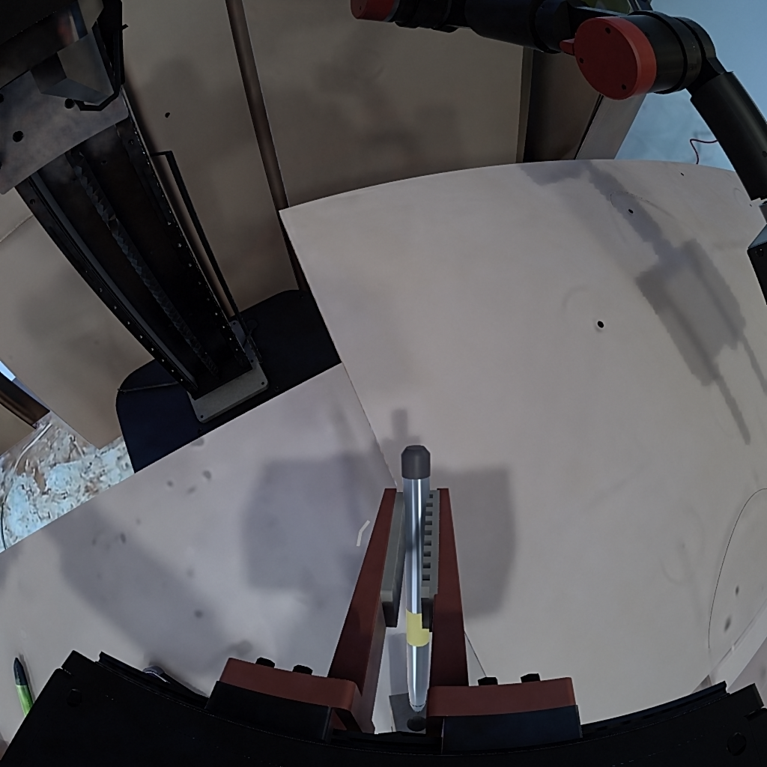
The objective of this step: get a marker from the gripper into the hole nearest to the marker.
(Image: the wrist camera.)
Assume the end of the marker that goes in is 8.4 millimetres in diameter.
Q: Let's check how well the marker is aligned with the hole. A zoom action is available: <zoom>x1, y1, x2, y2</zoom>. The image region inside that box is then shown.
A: <zoom>390, 660, 490, 760</zoom>
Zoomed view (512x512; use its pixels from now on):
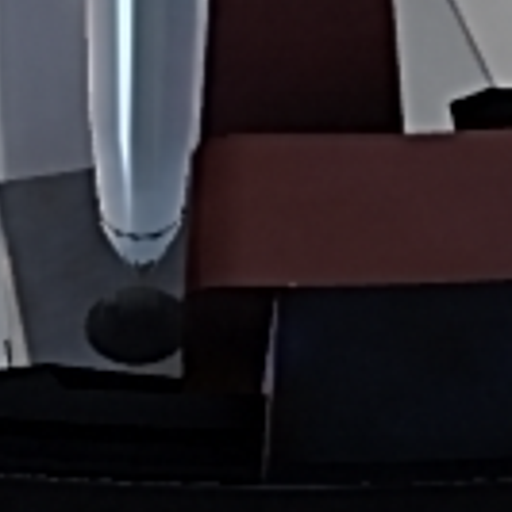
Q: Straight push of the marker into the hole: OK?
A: No. Tilt the marker's tail end 3 degrees to the near side, pivoting on its leading end. Then guide it straight in.
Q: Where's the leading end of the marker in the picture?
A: (140, 269)
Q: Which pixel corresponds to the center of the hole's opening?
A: (137, 325)
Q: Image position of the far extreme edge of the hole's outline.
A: (137, 286)
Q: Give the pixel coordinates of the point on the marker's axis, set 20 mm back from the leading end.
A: (141, 142)
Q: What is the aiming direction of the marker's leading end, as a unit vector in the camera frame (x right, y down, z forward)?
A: [0.04, 1.00, 0.08]
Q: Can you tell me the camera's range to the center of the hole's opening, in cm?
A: 20.5 cm
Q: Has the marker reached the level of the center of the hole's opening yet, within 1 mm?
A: No
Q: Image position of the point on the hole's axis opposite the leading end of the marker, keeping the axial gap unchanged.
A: (136, 269)
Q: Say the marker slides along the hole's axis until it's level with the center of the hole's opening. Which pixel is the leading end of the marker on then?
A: (141, 326)
